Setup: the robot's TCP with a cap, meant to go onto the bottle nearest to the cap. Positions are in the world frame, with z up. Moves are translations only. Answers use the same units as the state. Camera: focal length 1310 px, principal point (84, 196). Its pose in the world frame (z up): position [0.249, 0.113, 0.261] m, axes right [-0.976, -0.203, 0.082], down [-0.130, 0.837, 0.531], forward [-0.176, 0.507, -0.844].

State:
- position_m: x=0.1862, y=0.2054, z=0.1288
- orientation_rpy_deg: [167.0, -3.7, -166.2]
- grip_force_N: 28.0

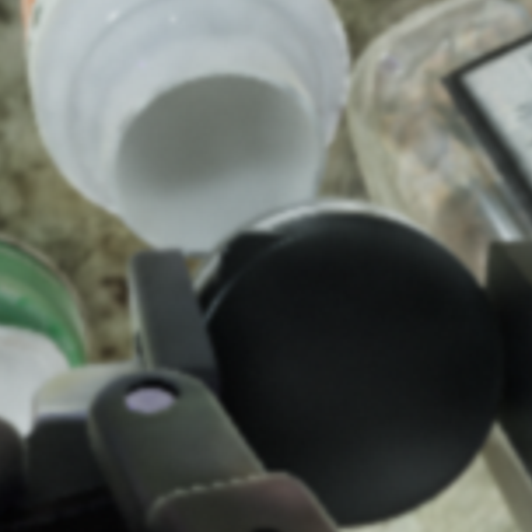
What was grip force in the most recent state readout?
28.0 N
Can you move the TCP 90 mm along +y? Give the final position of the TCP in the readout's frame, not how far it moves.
x=0.1862, y=0.2954, z=0.1288
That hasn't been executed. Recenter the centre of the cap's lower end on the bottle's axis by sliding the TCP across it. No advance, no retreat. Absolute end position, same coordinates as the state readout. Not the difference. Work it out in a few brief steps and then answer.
Now at x=0.1862, y=0.2054, z=0.1288
Move by x=0.0136, y=-0.0113, z=0.0000
x: 0.1862 + 0.0136 = 0.1998
y: 0.2054 - 0.0113 = 0.1941
z: 0.1288 + 0.0000 = 0.1288
Answer: x=0.1998, y=0.1941, z=0.1288
